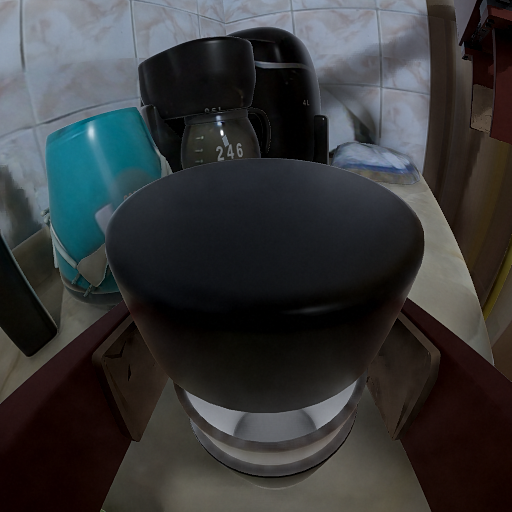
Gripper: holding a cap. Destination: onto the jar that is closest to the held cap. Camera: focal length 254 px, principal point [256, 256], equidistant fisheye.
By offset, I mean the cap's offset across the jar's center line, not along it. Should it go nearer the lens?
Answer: Yes
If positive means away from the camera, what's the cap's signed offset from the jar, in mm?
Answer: +8.3 mm
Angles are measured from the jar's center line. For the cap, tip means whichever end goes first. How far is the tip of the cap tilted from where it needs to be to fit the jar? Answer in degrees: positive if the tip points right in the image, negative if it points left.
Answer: -4°
